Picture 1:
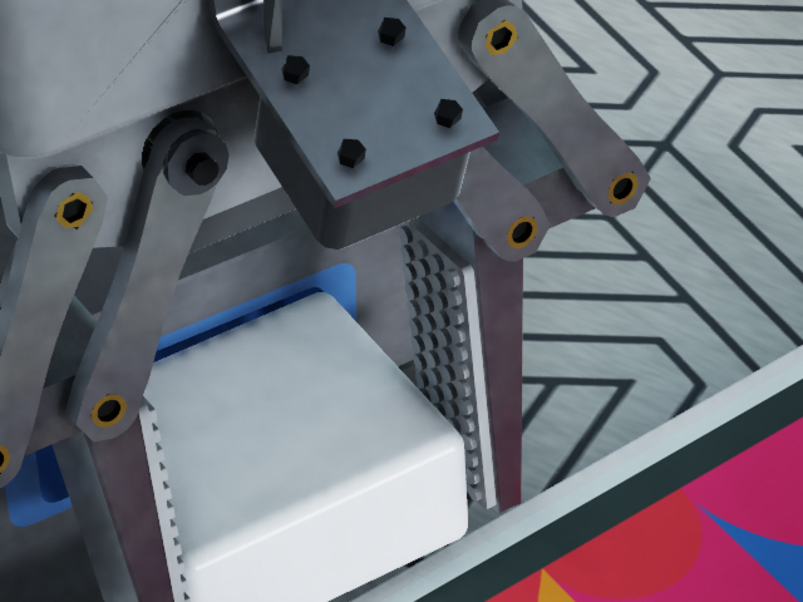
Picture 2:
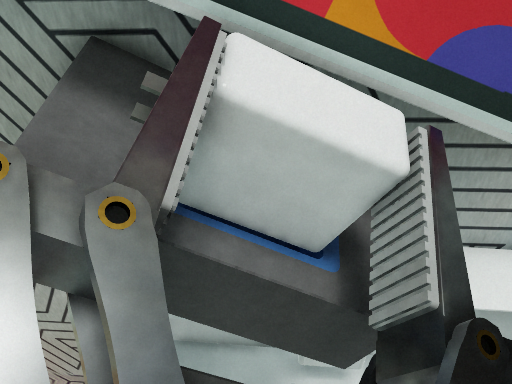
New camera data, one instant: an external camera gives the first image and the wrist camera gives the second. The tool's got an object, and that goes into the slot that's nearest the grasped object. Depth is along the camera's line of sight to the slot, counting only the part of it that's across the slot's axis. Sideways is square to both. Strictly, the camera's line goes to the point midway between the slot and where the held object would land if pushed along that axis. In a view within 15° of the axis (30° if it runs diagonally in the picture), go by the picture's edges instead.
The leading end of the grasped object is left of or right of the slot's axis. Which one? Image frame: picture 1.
right
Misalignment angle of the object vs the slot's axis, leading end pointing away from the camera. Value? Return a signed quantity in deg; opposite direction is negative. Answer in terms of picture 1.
+5
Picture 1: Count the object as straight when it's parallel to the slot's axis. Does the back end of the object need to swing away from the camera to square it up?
Yes
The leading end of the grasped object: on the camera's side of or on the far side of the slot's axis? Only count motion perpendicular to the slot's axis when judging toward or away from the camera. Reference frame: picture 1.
camera's side
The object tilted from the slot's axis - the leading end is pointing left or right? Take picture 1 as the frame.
left
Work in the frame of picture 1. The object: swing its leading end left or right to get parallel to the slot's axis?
right
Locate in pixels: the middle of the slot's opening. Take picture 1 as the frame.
(183, 394)
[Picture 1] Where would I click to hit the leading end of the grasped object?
(196, 390)
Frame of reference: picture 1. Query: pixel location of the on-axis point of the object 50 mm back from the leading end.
(331, 551)
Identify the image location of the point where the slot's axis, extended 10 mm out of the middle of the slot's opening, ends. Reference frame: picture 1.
(208, 429)
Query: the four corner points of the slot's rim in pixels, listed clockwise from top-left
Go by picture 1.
(29, 403), (324, 282), (326, 386), (43, 507)
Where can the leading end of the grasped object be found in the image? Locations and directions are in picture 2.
(246, 199)
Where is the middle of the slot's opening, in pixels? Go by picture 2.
(249, 199)
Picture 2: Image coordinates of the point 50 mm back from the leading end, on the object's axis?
(322, 99)
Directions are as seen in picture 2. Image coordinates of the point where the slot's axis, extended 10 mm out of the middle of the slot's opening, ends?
(261, 182)
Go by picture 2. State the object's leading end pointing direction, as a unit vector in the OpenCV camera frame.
[-0.42, 0.54, 0.73]
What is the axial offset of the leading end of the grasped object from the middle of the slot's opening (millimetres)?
2 mm
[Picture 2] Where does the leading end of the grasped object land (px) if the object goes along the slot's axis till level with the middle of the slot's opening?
(244, 203)
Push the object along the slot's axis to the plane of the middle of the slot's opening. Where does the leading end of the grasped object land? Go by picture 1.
(191, 382)
